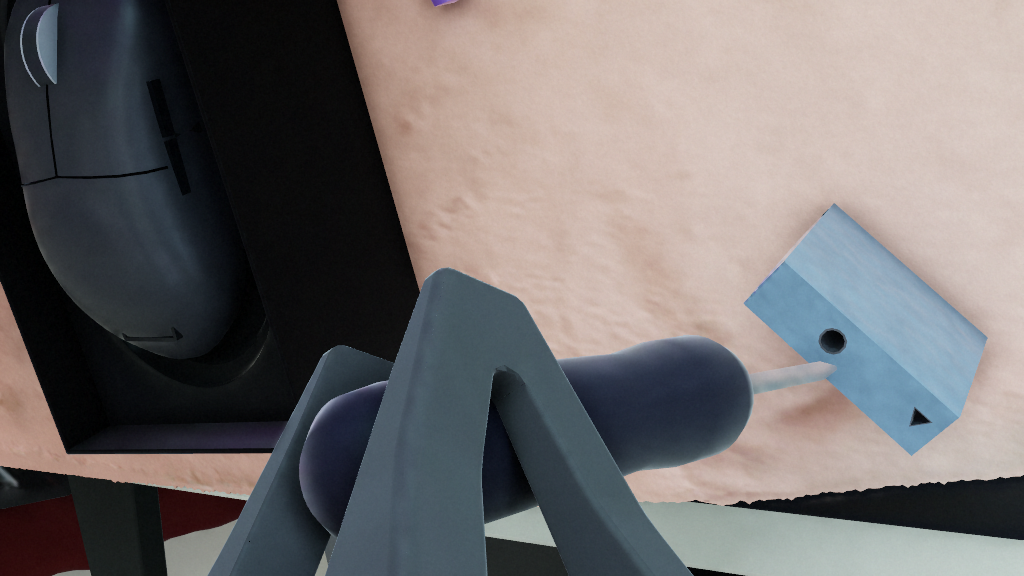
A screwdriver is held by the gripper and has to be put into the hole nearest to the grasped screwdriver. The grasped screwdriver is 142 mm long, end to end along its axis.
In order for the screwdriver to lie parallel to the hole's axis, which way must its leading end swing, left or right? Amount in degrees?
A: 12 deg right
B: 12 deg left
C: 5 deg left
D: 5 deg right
B
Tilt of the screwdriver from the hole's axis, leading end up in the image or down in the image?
down
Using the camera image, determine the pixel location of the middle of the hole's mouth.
[832, 341]
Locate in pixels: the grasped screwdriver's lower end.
[834, 368]
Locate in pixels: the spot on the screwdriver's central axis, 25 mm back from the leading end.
[782, 379]
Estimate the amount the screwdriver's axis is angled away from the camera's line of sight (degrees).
24
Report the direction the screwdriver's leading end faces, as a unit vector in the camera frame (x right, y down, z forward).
[0.63, -0.03, 0.78]
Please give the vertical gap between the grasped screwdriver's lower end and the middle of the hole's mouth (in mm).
15
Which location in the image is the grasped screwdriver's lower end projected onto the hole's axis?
[815, 367]
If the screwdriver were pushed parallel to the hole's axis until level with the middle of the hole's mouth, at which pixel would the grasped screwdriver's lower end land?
[850, 341]
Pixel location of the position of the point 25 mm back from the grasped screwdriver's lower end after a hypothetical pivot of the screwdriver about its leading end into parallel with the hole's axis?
[803, 419]
